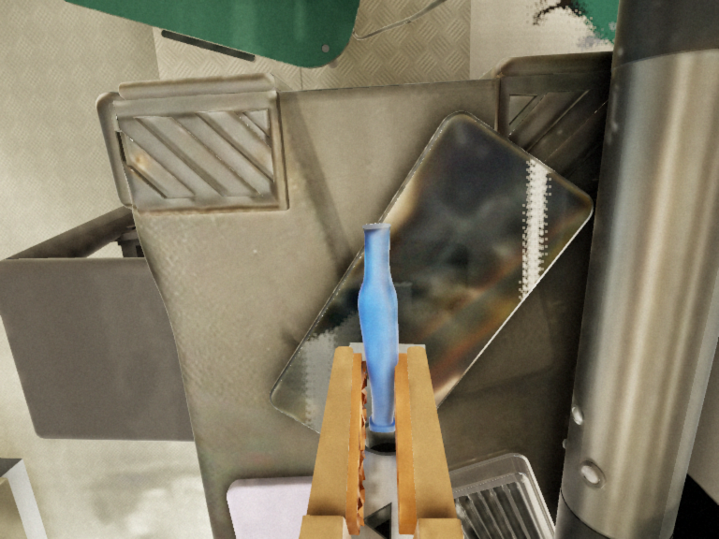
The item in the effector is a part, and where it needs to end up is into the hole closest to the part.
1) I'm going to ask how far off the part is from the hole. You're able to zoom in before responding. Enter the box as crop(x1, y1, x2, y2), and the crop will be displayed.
crop(330, 400, 430, 500)
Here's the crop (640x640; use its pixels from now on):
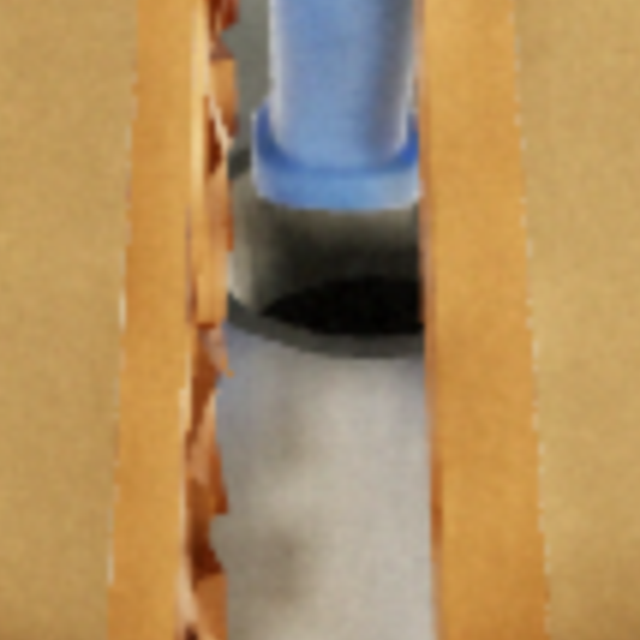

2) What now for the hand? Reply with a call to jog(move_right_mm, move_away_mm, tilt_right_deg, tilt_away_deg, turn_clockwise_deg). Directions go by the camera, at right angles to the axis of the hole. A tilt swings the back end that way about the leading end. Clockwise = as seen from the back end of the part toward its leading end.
jog(0.2, -1.7, 0, -2, 0)

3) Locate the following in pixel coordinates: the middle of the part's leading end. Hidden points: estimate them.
(338, 195)

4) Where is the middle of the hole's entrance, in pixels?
(346, 233)

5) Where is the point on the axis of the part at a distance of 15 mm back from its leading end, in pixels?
(333, 74)

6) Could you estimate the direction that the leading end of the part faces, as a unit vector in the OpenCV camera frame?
[0.06, 0.67, 0.74]

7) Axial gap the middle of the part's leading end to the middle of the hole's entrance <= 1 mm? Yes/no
Yes

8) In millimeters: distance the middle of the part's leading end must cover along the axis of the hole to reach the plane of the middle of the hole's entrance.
0 mm

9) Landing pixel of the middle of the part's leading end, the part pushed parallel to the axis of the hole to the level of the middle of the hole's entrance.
(339, 197)
